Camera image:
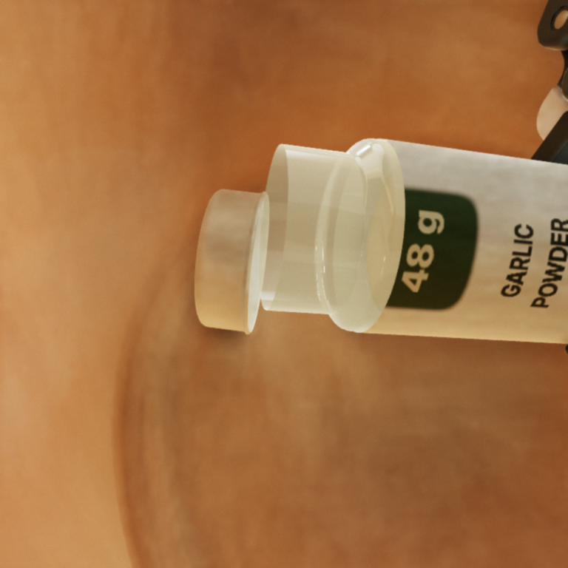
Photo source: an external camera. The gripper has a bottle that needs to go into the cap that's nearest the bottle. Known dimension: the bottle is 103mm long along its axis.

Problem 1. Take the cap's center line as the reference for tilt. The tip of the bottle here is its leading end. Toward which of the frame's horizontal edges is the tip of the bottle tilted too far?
Toward the bottom edge
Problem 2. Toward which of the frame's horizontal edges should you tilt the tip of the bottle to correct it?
Toward the top edge
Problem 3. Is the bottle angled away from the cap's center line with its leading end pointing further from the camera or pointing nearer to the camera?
nearer
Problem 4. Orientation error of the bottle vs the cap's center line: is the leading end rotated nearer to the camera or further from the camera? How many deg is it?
13° nearer
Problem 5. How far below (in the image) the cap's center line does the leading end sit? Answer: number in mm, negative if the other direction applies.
-9.0
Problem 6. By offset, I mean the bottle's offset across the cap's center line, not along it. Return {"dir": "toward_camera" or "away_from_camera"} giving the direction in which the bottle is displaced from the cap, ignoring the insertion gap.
{"dir": "toward_camera"}
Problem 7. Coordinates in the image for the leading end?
[271, 228]
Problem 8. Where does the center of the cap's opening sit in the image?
[258, 263]
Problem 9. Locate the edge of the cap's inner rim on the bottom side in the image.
[250, 331]
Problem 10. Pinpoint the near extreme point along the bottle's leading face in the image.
[286, 225]
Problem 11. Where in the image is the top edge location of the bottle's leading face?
[278, 145]
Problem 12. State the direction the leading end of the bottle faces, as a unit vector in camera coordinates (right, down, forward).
[-0.98, -0.07, -0.19]
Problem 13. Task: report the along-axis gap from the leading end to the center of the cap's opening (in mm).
4.8
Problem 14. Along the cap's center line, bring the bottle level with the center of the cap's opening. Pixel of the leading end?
[249, 226]
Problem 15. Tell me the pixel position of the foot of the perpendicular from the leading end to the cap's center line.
[275, 265]
